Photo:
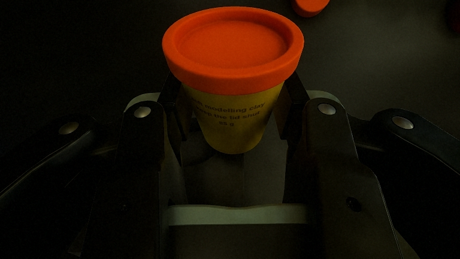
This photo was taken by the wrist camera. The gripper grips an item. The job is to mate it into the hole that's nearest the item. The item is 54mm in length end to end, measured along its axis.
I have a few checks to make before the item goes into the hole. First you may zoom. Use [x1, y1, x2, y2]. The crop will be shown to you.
[120, 19, 360, 259]
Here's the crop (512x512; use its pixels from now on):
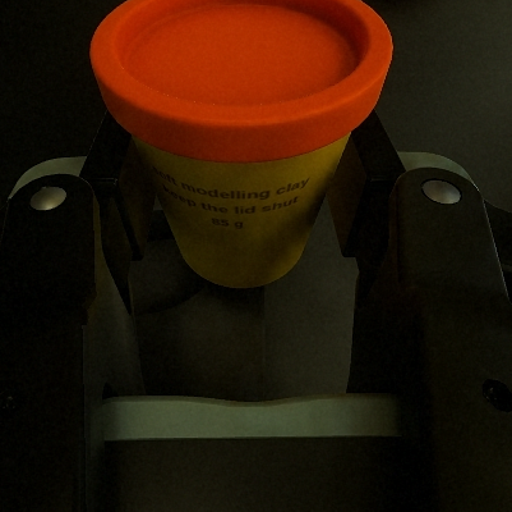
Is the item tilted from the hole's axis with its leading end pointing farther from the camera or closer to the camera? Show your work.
If it were straight, the item would be seen about 49° from end-on
It's seen about 38° from end-on
Its tail end leans 49 - 38 = 11° closer to the camera, so its leading end points farther from the camera
=> farther
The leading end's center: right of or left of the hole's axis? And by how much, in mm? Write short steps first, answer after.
Leading end at (241, 229), hole at (151, 254)
Gap along the axis ≈ 8.8 mm
Pushed straight in, it lands at (241, 252)
Its miss has a component of 90.4 px right
Scale that way ≈ 3.34 px/mm
Offset = 90.4 / 3.34 = 27.1 mm
=> 27.1 mm right
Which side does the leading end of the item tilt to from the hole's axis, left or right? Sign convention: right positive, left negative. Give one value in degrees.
1
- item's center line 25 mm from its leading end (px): (240, 162)
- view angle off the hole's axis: 47 deg
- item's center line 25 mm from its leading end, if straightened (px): (239, 150)
